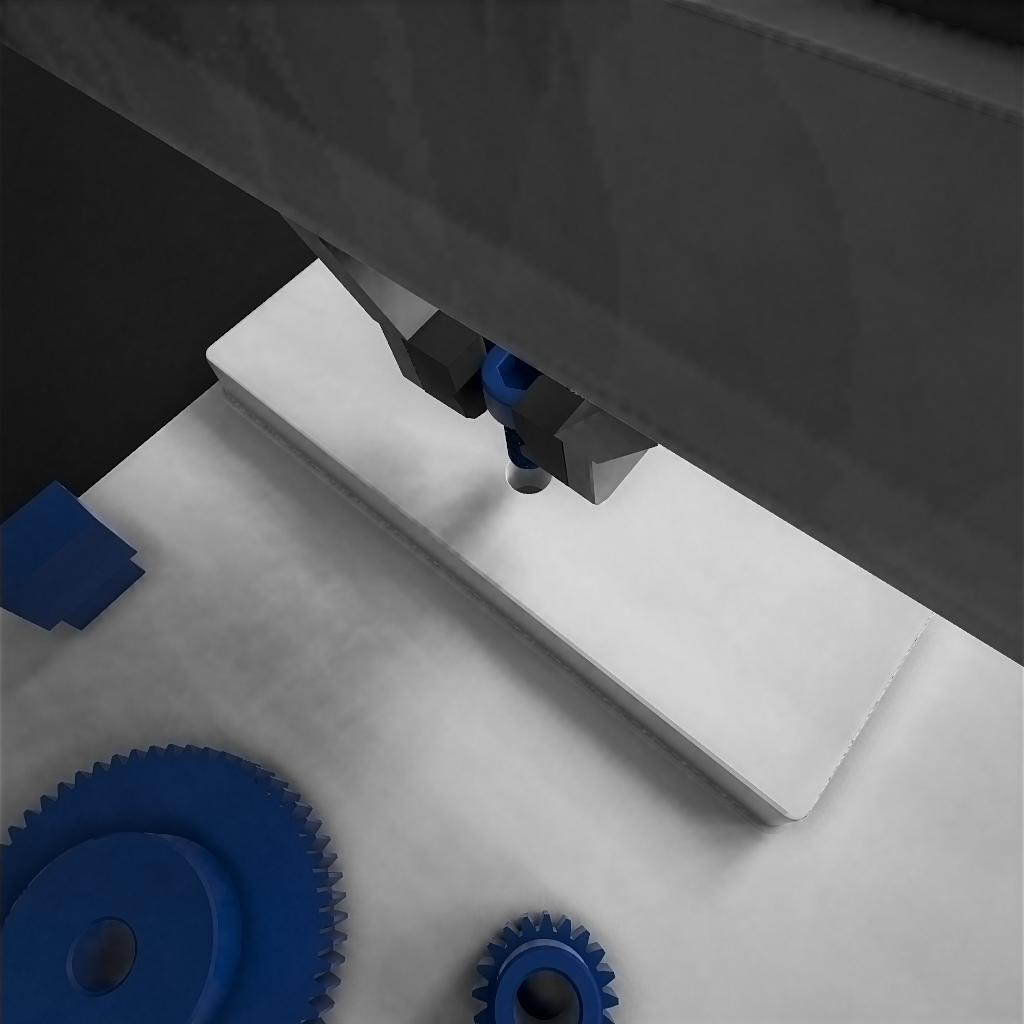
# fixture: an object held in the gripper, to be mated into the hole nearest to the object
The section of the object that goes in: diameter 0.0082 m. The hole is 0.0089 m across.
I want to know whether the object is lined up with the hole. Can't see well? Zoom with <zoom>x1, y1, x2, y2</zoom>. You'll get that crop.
<zoom>410, 300, 640, 530</zoom>
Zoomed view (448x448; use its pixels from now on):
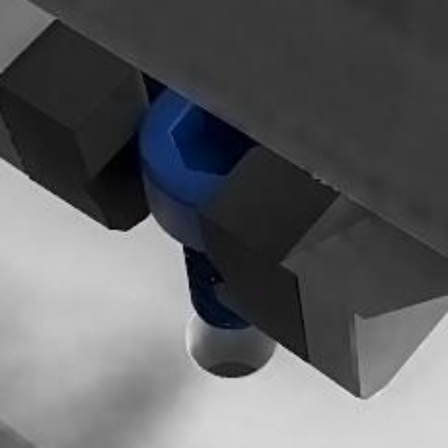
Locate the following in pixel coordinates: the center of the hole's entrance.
x=231, y=337
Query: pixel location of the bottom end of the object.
x=233, y=294
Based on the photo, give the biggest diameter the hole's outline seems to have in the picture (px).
88 px
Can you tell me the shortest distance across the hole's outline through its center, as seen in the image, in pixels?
76 px
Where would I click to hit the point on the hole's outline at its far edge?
x=231, y=299
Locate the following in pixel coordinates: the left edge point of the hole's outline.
x=187, y=337
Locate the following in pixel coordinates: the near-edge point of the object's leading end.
x=233, y=334
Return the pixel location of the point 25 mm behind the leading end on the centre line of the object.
x=220, y=156
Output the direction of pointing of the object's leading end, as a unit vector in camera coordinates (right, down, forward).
[0.07, 0.37, 0.93]
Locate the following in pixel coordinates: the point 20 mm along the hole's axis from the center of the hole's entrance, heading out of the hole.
x=231, y=231
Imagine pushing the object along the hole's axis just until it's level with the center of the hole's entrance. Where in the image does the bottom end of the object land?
x=233, y=340
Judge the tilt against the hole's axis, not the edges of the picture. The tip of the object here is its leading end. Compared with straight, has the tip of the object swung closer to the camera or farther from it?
farther
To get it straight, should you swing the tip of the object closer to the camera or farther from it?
closer
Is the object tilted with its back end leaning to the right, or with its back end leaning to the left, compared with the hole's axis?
left
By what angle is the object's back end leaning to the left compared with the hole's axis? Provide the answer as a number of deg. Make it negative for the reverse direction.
+3
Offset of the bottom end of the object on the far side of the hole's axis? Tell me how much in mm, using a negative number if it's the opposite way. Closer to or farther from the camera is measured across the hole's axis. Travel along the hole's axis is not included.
-0.4
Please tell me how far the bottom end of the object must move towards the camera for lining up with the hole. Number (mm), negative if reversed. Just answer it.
-0.4
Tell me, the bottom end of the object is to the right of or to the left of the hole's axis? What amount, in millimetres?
right, 0.2 mm
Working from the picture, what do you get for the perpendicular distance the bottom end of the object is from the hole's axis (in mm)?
0.4 mm
